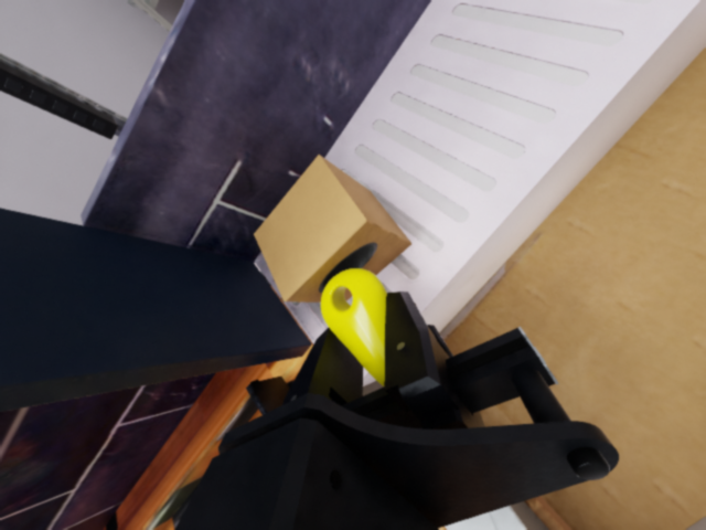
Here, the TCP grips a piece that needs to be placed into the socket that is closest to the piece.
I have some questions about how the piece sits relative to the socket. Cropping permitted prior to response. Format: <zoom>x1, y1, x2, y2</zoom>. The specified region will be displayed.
<zoom>230, 200, 420, 390</zoom>
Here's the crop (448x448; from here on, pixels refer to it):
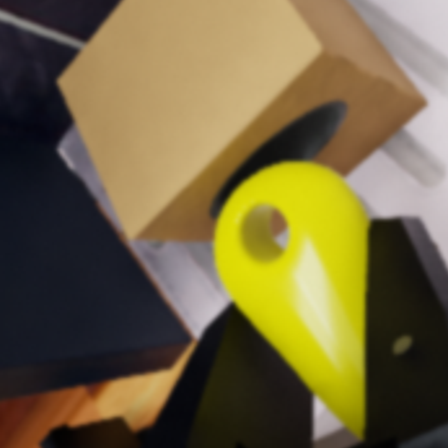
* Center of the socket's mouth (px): [276, 163]
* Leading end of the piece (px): [249, 180]
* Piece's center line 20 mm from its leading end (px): [305, 269]
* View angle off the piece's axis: 75°
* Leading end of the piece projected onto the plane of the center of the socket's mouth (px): [241, 165]
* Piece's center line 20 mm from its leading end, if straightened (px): [300, 267]

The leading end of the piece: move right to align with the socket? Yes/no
Yes

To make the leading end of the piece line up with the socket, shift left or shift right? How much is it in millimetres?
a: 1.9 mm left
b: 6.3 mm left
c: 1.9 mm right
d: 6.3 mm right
d

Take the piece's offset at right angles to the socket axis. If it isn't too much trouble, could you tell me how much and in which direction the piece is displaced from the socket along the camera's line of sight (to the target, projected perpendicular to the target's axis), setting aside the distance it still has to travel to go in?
7.4 mm toward the camera

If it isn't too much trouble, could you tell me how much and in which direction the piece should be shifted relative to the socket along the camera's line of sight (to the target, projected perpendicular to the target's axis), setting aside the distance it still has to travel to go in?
7.4 mm away from the camera

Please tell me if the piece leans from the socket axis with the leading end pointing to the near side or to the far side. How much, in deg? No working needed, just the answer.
10° to the near side

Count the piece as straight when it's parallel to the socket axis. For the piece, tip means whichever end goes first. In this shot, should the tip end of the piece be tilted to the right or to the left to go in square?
It should be tilted to the right.

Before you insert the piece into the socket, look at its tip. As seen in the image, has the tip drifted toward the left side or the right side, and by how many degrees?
The left side, 2 degrees
